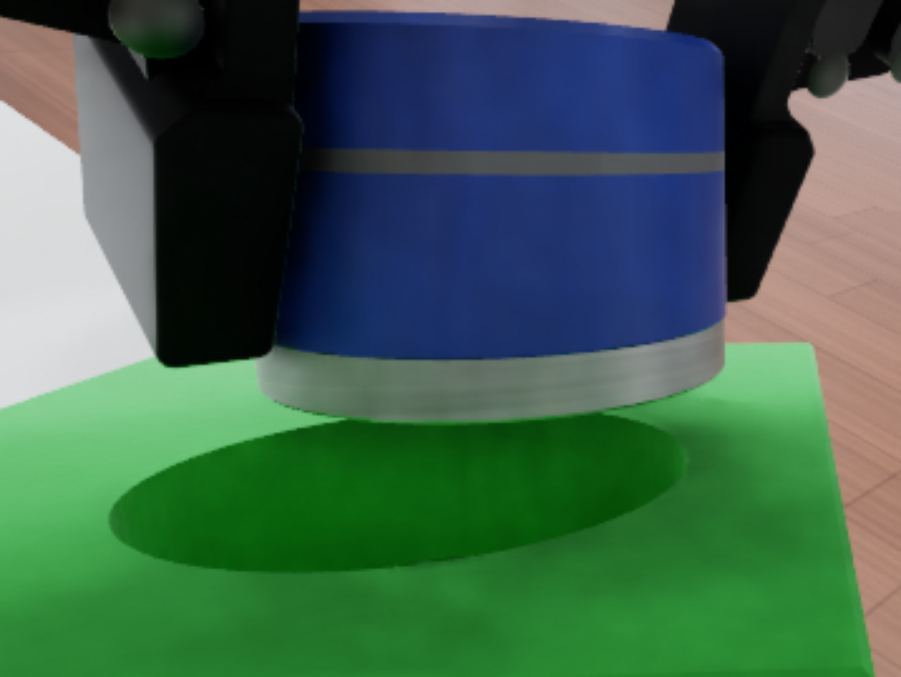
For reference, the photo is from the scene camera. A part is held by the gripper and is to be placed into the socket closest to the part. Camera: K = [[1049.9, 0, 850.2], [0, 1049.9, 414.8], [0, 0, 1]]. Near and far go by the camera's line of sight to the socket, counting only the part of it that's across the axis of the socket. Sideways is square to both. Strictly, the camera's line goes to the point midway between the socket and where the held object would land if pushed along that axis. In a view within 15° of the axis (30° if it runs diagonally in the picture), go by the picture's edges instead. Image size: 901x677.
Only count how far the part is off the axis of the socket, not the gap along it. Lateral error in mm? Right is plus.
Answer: 7.2 mm
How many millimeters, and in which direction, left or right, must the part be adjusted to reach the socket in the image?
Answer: 7.2 mm, left
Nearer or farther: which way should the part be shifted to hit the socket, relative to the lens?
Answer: Nearer
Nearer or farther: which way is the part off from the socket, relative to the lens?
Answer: Farther
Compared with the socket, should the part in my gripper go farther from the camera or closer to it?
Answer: It should go closer to the camera.
